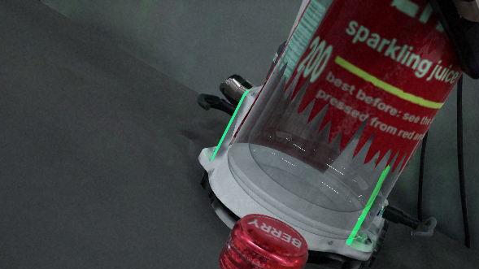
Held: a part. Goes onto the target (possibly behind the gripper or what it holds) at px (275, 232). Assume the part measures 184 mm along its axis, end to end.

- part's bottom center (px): (293, 197)
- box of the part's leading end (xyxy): [226, 156, 358, 243]
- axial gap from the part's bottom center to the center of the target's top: 14.2 mm
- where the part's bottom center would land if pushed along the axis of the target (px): (276, 231)
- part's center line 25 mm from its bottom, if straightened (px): (324, 133)

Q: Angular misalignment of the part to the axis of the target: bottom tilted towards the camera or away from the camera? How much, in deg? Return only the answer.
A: 3° towards

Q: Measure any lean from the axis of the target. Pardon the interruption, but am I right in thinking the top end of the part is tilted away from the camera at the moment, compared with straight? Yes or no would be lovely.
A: Yes

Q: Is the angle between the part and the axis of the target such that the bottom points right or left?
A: left
